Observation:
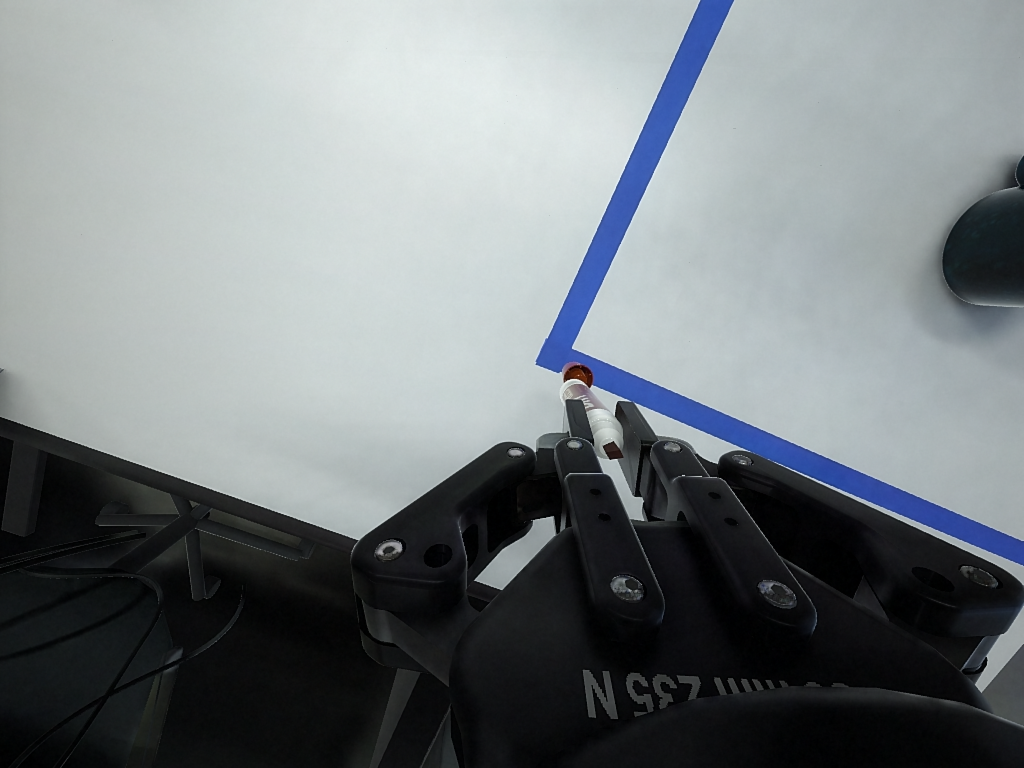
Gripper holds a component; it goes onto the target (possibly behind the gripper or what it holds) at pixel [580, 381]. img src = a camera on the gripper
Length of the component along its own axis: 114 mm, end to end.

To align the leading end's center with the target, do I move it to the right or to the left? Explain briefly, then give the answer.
Leading end at (573, 393), target at (580, 381)
Gap along the axis ≈ 3.0 mm
Pushed straight on, it lands at (573, 392)
Its miss has a component of 6.5 px to the left
Scale that way ≈ 1.61 px/mm
Offset = 6.5 / 1.61 = 4.0 mm
=> right

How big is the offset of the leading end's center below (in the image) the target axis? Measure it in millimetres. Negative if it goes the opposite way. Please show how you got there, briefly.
Leading end at (573, 393), target at (580, 381)
Gap along the axis ≈ 3.0 mm
Pushed straight on, it lands at (573, 392)
Its miss has a component of 10.9 px toward the bottom of the picture
Scale that way ≈ 1.57 px/mm
Offset = 10.9 / 1.57 = 6.9 mm
=> 6.9

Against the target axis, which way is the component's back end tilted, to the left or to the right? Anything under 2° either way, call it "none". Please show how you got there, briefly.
Leading end at (573, 393)
50 mm back along its center line: (586, 412)
If it were straight, that would be at (590, 419)
The difference has a component of 4.6 px to the left
At about 2.03 px/mm, that's 4.6 / 2.03 = 2.3 mm
Its back end leans asin(2.3 / 50) = 3° that way, so its leading end points to the right
=> left

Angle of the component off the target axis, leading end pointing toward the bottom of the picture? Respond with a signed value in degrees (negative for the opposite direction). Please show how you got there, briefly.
Leading end at (573, 393)
50 mm back along its center line: (586, 412)
If it were straight, that would be at (590, 419)
The difference has a component of 7.1 px toward the top of the picture
At about 1.94 px/mm, that's 7.1 / 1.94 = 3.7 mm
Its back end leans asin(3.7 / 50) = 4° that way, so its leading end points toward the bottom of the picture
=> 4
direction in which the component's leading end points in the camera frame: [0.03, -0.16, 0.99]
